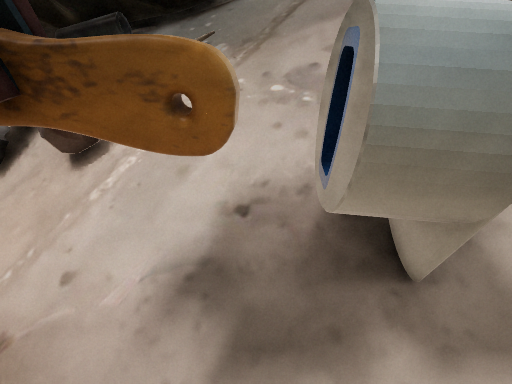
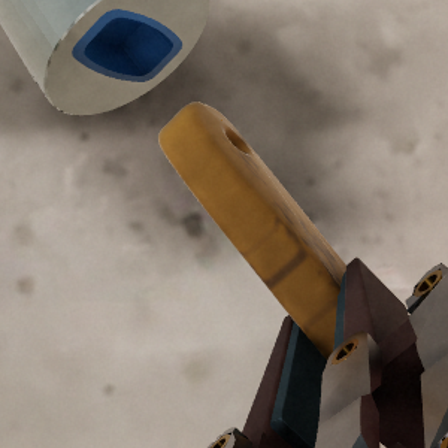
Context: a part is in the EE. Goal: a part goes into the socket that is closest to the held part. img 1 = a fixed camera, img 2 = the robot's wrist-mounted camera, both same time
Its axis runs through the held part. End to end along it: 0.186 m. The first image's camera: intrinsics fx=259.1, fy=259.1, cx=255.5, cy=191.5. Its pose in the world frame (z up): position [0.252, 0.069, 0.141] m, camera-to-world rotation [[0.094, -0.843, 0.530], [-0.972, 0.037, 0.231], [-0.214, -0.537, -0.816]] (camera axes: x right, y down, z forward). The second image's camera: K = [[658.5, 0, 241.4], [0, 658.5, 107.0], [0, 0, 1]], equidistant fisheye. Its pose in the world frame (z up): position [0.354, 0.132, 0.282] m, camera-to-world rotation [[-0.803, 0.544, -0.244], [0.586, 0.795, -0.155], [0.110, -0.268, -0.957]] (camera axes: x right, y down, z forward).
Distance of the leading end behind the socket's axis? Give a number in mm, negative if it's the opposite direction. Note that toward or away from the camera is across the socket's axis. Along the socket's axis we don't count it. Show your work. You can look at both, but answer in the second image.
The second image: leading end at (185, 119), socket at (131, 48)
The first image: leading end at (237, 107), socket at (334, 115)
Let g be the gap along the axis, d the offset away from the second image's camera, and s the offset to the right in the second image
s ≈ 0.0 mm
In the second image it looks 27.2 mm out along the axis: 0.85 g + 0.52 d = 27.2
In the first image it looks -0.2 mm across the axis (down is positive): 0.87 d + 0.5 s = -0.2
Solving: g = 32.1 mm, d = -0.2 mm
Final answer: -0.2
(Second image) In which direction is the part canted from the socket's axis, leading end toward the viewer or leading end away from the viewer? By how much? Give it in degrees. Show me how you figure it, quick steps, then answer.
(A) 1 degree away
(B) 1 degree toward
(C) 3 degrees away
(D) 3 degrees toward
If it were straight, the part would be seen about 66° from end-on
It's seen about 63° from end-on
Its tail end leans 66 - 63 = 3° toward the viewer, so its leading end points away from the viewer
Final answer: C
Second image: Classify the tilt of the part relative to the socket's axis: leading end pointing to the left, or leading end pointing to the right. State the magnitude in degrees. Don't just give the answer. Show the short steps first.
Leading end at (185, 119)
50 mm back along its center line: (285, 246)
If it were straight, that would be at (286, 247)
The difference has a component of 0.8 px to the left
At about 3.57 px/mm, that's 0.8 / 3.57 = 0.2 mm
Its tail end leans asin(0.2 / 50) = 0° that way
Final answer: 0 degrees
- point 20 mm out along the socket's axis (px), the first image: (273, 110)
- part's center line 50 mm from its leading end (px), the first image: (88, 89)
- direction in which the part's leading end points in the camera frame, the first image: [0.99, 0.12, -0.01]
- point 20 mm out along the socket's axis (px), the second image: (164, 91)
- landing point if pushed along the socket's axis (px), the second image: (131, 48)
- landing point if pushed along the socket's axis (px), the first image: (334, 114)
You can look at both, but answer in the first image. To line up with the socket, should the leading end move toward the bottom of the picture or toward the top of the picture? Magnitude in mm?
down, 0.2 mm
